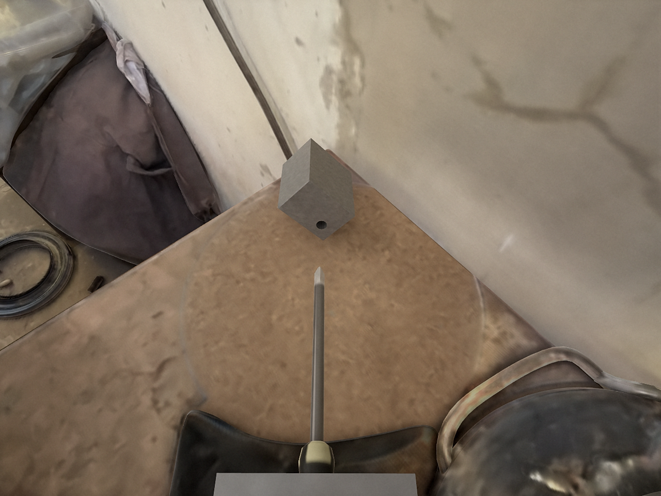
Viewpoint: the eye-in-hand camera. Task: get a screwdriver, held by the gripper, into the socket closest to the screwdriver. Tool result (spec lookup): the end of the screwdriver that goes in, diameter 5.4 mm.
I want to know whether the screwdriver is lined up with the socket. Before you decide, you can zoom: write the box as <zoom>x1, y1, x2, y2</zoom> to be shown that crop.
<zoom>240, 200, 360, 320</zoom>
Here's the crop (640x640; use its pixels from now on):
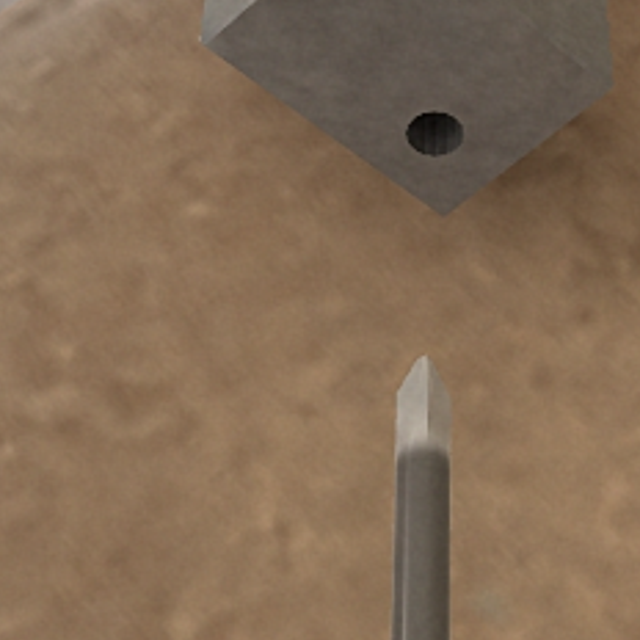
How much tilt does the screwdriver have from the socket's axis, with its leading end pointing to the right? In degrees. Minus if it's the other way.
0.5
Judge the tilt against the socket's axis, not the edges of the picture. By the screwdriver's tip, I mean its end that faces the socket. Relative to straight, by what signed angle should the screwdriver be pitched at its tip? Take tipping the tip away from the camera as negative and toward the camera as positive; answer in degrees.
-1.6°
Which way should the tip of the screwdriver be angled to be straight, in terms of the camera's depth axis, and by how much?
Away from the camera, 1.6°
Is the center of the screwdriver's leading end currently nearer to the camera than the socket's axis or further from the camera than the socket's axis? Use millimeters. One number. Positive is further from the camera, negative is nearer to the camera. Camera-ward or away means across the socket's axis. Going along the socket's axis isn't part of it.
-2
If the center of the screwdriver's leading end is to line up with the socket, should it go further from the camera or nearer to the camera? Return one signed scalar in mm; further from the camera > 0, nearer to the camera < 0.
2
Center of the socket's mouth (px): (435,134)
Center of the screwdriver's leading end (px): (424,358)
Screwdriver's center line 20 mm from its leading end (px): (422,516)
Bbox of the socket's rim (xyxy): [405, 111, 464, 156]
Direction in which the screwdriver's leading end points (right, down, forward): [-0.01, -0.71, 0.71]
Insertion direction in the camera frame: [-0.01, -0.69, 0.73]
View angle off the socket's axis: 40.2 deg
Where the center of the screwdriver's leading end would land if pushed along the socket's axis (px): (426,122)
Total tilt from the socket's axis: 1.6 deg
